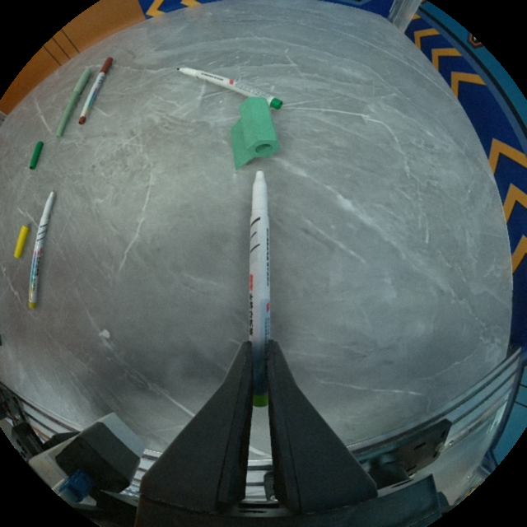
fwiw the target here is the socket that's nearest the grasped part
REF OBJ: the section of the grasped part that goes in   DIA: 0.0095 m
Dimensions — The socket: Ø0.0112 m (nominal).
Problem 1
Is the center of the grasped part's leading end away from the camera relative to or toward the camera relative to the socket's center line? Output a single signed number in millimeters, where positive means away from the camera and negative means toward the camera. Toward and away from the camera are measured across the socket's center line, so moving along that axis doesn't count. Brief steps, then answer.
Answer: Leading end at (260, 169), socket at (263, 149)
Gap along the axis ≈ 15.7 mm
Pushed straight in, it lands at (256, 149)
Its miss has a component of 1.2 px toward the camera
Scale that way ≈ 0.85 px/mm
Offset = 1.2 / 0.85 = 1.4 mm
So: -1.4

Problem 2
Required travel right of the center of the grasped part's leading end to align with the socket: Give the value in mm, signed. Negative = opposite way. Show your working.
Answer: Leading end at (260, 169), socket at (263, 149)
Gap along the axis ≈ 15.7 mm
Pushed straight in, it lands at (256, 149)
Its miss has a component of 7.8 px left
Scale that way ≈ 1.58 px/mm
Offset = 7.8 / 1.58 = 4.9 mm
So: 4.9

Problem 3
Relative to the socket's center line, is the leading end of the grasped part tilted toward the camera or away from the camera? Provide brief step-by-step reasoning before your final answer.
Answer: If it were straight, the grasped part would be seen about 61° from end-on
It's seen about 53° from end-on
Its rear end leans 61 - 53 = 8° toward the camera, so its leading end points away from the camera
So: Away

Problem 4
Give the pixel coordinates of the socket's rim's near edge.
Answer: (263, 144)

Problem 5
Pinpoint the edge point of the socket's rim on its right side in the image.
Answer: (272, 147)

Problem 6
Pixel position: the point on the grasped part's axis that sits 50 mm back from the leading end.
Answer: (259, 249)

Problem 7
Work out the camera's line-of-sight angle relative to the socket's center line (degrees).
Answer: 56 deg

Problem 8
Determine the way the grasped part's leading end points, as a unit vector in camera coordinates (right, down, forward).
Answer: [0.00, -0.98, 0.20]

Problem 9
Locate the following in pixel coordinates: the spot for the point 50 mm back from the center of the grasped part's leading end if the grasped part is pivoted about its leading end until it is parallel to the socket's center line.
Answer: (274, 250)

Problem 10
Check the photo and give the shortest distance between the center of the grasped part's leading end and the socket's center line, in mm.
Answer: 5.1 mm
